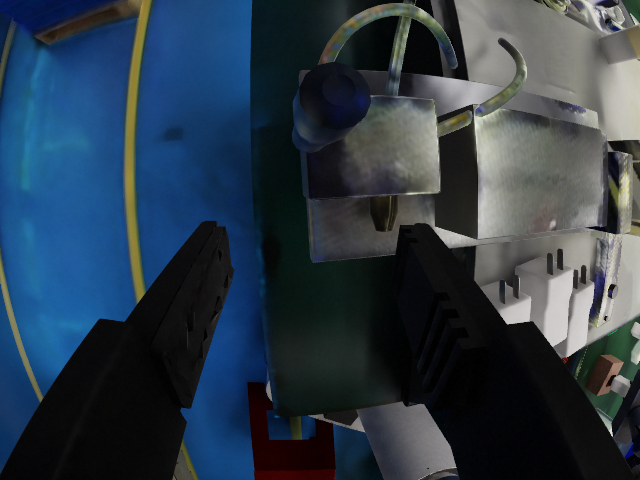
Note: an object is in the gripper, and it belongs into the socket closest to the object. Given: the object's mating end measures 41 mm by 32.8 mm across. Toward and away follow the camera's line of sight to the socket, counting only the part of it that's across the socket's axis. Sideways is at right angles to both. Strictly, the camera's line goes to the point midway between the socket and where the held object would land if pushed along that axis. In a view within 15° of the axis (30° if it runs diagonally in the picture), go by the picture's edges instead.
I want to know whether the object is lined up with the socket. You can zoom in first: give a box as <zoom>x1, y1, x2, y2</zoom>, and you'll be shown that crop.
<zoom>540, 320, 640, 420</zoom>
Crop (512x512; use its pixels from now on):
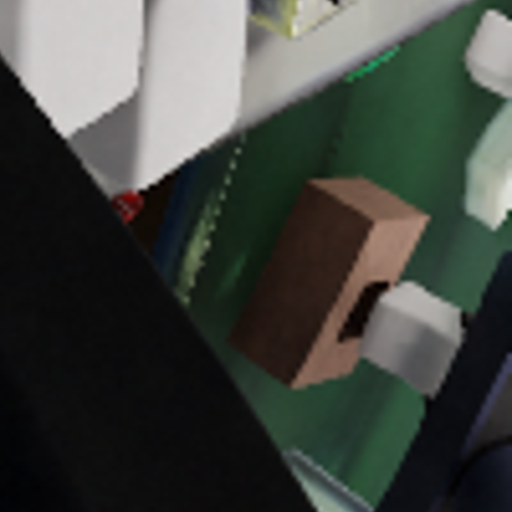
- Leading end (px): (380, 315)
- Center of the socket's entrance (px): (363, 311)
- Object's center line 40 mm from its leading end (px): (437, 347)
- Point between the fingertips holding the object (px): (454, 357)
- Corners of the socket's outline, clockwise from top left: (363, 284), (392, 279), (363, 337), (333, 344)
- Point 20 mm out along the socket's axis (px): (390, 329)
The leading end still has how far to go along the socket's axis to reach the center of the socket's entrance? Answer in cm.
Can't tell exactly from this far: roughly 0 to 6.1 cm. A closer look would help.
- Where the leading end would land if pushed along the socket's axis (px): (368, 307)
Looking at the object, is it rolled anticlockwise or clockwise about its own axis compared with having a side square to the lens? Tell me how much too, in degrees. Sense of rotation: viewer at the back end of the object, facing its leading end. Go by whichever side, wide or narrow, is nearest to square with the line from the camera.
Hard to tell from this view: somewhere between 8.0 degrees anticlockwise and 37.0 degrees anticlockwise. A closer look or another angle would help.
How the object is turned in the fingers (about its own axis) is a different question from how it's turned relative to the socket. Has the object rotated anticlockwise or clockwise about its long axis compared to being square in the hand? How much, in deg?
Can't tell exactly from this view: somewhere between 4.0 degrees anticlockwise and 34.0 degrees anticlockwise. A closer look or another angle would help.
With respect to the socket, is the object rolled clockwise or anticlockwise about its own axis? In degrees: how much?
Can't tell exactly from this view: somewhere between 9.0 degrees clockwise and 20.0 degrees anticlockwise. A closer look or another angle would help.
